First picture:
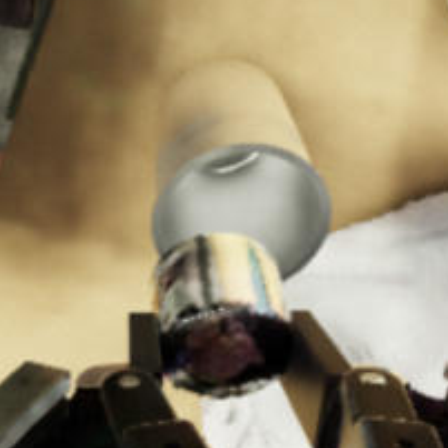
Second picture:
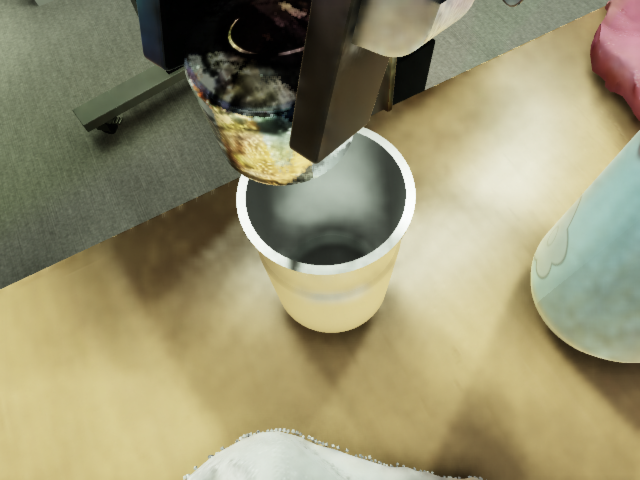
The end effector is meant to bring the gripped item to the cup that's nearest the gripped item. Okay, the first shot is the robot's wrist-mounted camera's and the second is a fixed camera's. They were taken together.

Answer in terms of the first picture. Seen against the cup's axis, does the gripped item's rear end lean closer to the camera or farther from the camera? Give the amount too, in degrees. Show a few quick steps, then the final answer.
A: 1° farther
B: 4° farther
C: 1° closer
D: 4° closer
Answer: If it were straight, the gripped item would be seen about 38° from end-on
It's seen about 42° from end-on
Its rear end leans 42 - 38 = 4° farther from the camera, so its leading end points closer to the camera
Final answer: B
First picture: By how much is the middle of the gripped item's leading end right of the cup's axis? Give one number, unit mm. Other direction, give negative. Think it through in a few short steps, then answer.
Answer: Leading end at [213, 282], cup at [239, 225]
Gap along the axis ≈ 27.7 mm
Pushed straight in, it lands at [207, 230]
Its miss has a component of 32.5 px left
Scale that way ≈ 3.1 px/mm
Offset = 32.5 / 3.1 = 10.5 mm
Final answer: -10.5
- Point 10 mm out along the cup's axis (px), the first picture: [242, 242]
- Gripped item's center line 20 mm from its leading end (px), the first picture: [220, 330]
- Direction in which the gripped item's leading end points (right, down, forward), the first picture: [0.01, -0.70, 0.71]
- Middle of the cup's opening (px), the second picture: [325, 192]
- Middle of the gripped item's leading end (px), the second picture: [285, 125]
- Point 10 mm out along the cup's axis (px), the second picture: [323, 174]
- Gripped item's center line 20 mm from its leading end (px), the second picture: [274, 73]
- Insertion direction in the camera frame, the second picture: [0.05, 0.43, 0.90]
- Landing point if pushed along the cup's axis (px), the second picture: [296, 181]
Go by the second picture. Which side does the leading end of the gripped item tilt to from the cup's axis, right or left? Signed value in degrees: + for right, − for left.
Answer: 1
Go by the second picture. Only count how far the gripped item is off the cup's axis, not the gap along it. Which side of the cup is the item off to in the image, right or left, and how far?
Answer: Left, 8.9 mm
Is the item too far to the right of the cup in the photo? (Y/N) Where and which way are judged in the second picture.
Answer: N
